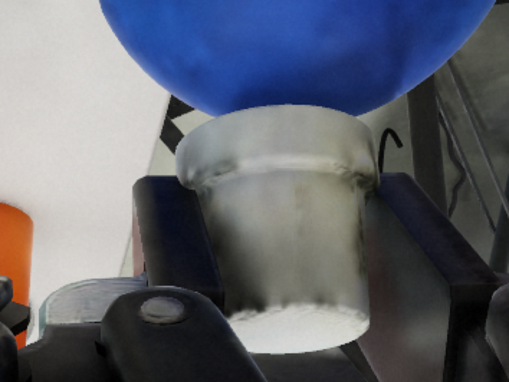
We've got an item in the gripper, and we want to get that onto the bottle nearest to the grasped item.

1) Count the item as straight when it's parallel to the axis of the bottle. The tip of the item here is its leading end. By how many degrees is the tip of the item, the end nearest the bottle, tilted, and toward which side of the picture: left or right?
2° to the left
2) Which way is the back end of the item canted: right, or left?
It's canted right.
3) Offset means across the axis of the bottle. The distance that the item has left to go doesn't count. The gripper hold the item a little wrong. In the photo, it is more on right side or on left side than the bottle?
Left side
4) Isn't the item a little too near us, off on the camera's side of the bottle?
No
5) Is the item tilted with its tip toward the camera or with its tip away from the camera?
It's tilted 5° with its tip toward the camera.
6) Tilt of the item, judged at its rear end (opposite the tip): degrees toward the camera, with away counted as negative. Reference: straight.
-5°
